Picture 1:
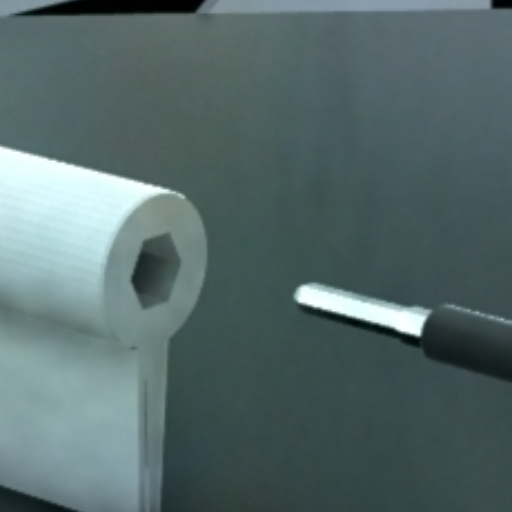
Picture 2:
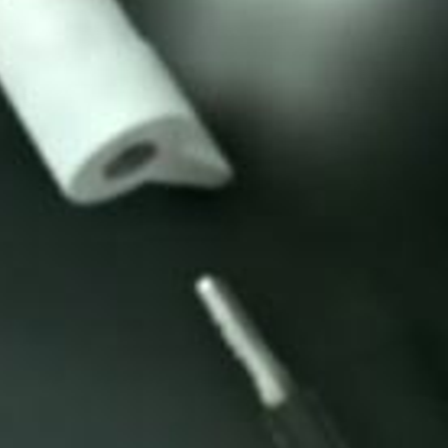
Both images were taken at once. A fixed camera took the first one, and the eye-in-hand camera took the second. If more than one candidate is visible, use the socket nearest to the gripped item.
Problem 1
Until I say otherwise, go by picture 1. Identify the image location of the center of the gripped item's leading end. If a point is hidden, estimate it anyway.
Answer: (300, 295)
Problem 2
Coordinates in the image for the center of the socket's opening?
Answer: (155, 270)
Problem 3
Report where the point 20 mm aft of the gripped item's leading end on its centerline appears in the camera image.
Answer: (431, 331)
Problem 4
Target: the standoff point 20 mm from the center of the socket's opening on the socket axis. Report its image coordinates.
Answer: (278, 304)
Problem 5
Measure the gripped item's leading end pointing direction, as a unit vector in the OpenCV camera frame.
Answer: [-0.77, -0.21, 0.60]
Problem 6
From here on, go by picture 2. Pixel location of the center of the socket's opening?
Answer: (131, 160)
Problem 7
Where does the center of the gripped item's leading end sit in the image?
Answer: (206, 281)
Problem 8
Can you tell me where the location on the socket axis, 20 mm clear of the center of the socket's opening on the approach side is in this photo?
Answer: (197, 267)
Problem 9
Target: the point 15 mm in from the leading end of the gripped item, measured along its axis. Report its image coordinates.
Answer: (262, 369)
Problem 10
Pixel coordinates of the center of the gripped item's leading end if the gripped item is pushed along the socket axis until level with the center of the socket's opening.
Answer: (129, 155)
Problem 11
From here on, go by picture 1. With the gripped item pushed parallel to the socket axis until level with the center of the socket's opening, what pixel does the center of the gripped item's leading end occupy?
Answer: (159, 257)
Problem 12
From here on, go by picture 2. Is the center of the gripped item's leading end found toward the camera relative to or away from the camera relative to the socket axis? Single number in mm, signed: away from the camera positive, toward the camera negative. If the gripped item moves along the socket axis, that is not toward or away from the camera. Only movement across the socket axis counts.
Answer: -1.8
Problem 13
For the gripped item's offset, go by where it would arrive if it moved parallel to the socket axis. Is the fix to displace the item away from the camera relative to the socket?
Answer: Yes
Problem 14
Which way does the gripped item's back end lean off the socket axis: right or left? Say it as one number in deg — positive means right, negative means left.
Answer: 0
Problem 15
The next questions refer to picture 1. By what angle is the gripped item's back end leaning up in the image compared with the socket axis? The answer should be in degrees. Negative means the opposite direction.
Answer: 0
